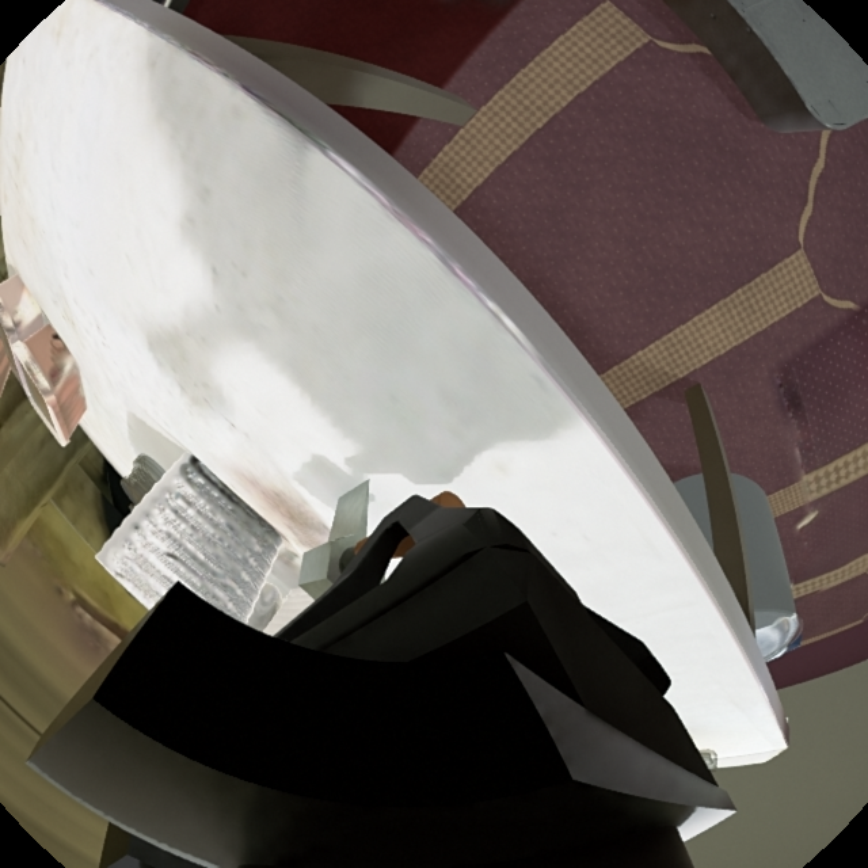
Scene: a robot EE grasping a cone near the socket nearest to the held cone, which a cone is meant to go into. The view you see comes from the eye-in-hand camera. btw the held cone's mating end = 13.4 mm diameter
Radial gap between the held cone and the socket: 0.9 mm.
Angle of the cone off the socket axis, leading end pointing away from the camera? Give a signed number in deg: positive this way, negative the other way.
-15
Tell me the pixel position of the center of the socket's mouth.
[358, 566]
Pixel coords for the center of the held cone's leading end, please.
[361, 552]
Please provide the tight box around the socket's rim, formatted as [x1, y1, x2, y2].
[338, 545, 377, 588]
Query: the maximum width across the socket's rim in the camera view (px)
43
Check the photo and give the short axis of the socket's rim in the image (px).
37
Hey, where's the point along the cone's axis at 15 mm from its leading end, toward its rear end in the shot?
[392, 541]
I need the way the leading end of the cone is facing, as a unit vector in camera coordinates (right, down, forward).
[-0.79, 0.41, 0.45]
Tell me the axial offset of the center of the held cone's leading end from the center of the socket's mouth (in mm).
5.1
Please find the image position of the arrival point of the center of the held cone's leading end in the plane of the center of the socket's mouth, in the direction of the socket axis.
[354, 555]
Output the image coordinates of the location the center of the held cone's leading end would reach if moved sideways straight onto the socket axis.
[365, 564]
